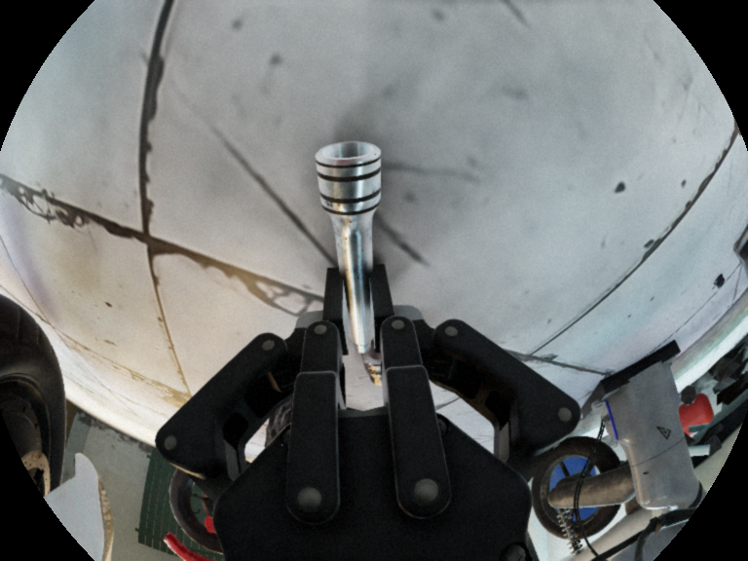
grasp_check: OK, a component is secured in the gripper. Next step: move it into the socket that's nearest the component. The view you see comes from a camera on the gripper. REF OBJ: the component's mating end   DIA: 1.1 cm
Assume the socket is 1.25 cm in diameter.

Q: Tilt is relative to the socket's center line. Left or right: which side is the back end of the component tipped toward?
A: Right
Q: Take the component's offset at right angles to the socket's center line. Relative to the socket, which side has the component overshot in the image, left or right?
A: Left
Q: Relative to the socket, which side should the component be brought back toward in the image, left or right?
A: Right
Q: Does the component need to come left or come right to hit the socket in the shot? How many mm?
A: Right, 8.7 mm
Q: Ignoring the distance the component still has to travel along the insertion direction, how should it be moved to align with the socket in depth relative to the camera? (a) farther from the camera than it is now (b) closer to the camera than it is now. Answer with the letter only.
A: b
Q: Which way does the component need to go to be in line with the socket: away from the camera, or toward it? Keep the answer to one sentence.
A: It needs to go toward the camera.
